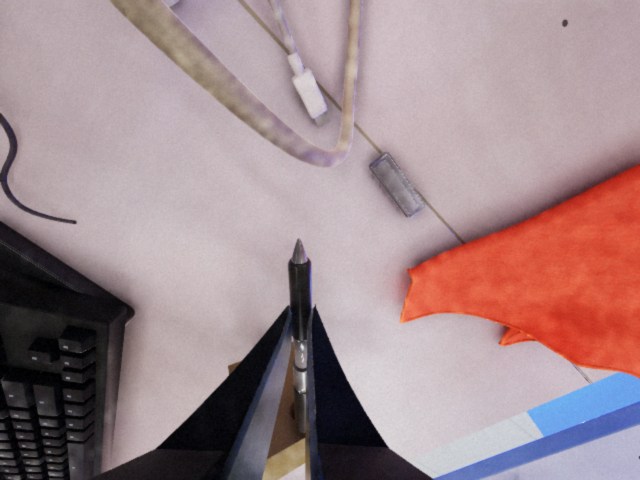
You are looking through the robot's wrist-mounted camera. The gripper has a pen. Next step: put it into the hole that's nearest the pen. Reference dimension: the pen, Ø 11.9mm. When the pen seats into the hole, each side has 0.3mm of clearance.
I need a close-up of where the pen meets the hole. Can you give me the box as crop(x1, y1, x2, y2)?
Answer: crop(260, 360, 370, 470)
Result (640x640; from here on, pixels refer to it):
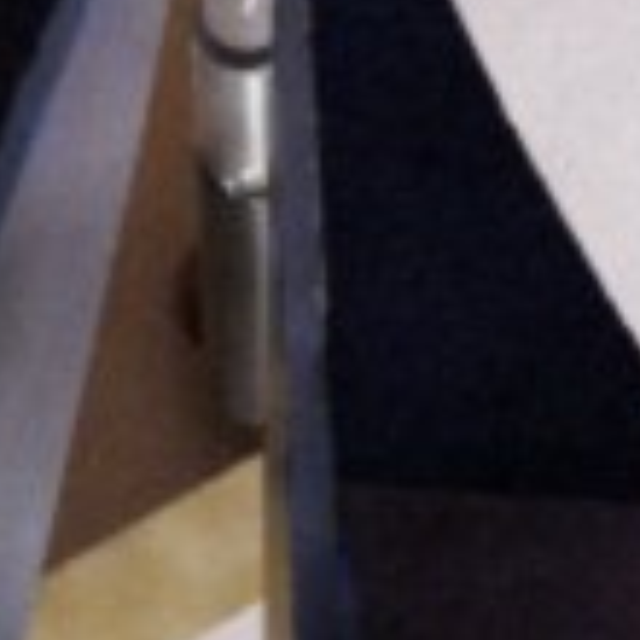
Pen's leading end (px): x=259, y=366
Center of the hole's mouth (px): x=232, y=290
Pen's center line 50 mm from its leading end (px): x=250, y=66
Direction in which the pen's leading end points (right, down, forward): [-0.01, 0.91, 0.42]
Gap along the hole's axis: 0.6 mm
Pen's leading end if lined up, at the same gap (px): x=232, y=287
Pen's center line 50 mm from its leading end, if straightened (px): x=255, y=67
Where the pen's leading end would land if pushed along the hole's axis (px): x=259, y=370

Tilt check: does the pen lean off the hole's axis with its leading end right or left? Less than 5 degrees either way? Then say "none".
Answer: none

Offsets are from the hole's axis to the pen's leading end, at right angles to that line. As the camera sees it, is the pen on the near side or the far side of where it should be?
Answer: the near side

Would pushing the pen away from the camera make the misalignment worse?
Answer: No
